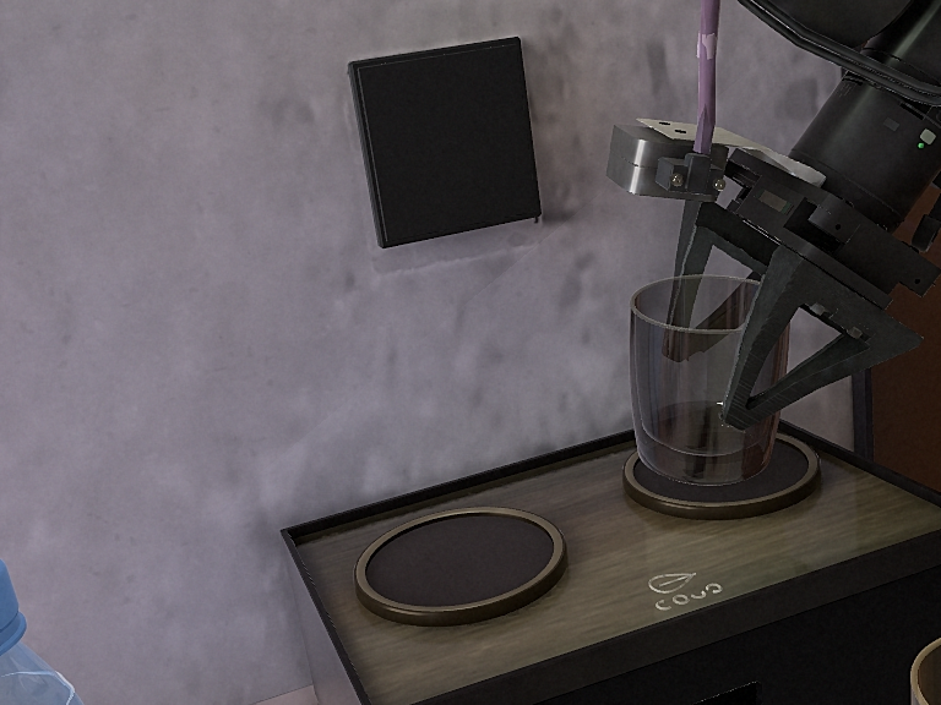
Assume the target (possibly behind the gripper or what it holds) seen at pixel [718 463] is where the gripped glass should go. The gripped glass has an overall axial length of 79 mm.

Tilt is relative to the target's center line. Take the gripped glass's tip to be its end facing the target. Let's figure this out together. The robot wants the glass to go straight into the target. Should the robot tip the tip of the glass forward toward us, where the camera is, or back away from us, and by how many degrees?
Forward toward us, 6 degrees.
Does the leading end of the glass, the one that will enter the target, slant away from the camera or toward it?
away
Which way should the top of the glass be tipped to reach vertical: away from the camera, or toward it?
away
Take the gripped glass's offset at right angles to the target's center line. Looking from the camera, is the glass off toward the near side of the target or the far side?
Near side
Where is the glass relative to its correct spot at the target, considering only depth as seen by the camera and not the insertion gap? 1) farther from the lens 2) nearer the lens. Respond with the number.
2
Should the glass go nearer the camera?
No
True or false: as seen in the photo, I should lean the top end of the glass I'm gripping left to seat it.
True
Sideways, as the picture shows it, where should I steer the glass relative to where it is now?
Further right
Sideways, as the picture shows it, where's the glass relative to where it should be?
Too far left
